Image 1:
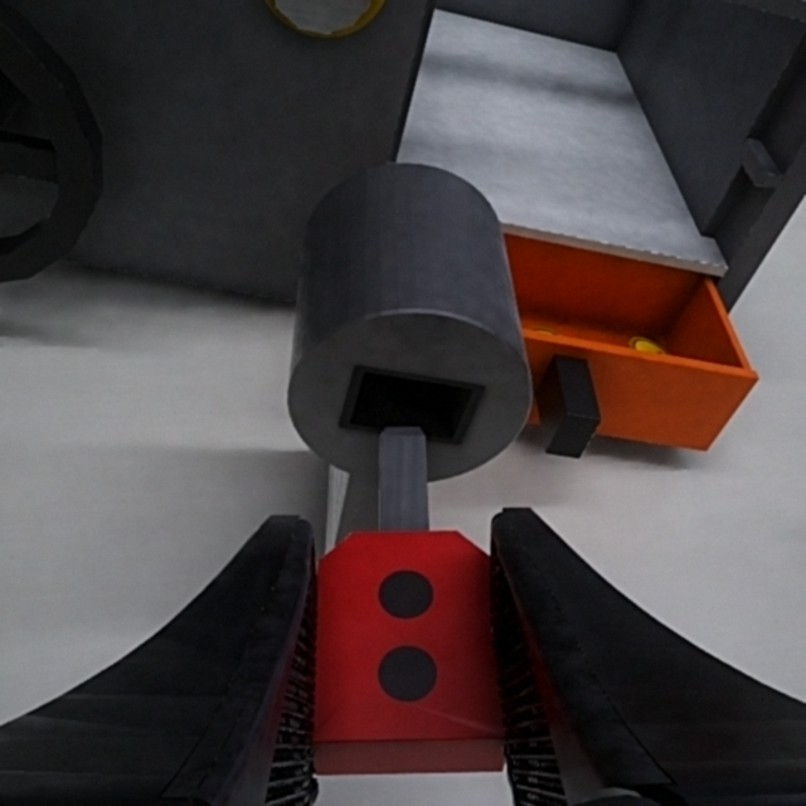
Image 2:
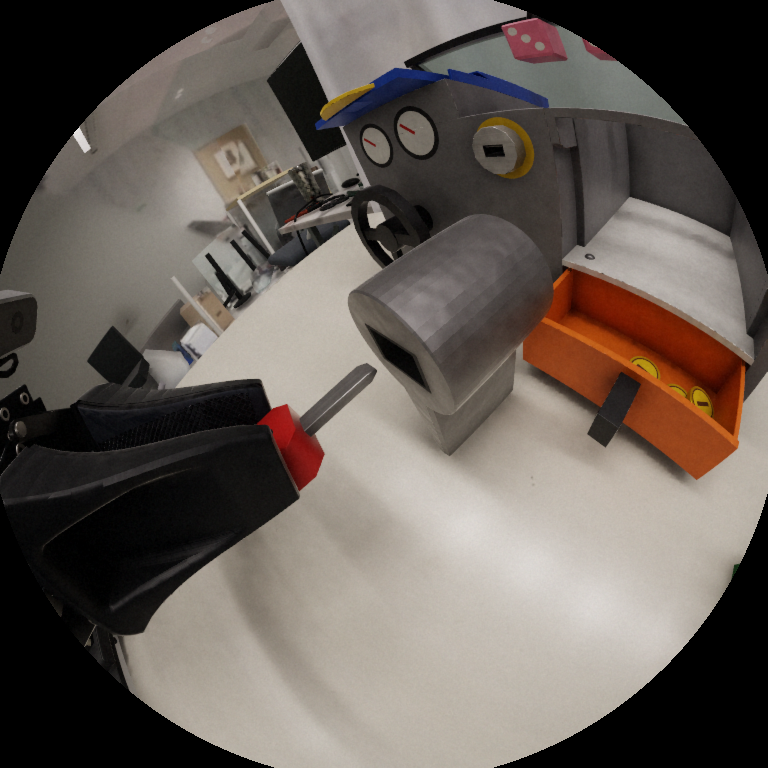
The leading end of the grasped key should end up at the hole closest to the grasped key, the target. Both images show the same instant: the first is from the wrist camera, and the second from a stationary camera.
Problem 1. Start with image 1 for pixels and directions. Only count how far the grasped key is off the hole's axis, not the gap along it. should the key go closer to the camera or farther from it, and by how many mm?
farther from the camera, 2 mm
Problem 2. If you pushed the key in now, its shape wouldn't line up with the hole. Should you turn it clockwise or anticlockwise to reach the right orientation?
Turn it clockwise.
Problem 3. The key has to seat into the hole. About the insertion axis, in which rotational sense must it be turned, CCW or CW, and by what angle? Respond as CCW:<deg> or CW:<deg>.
CW:14
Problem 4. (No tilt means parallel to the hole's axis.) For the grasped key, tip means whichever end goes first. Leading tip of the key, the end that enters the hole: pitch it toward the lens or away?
Away
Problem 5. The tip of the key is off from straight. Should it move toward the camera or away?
away
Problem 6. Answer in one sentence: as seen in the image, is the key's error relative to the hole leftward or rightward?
Its error is leftward.
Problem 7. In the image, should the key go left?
No
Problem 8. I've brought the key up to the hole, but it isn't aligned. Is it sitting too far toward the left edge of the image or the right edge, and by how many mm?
The left edge, 2 mm
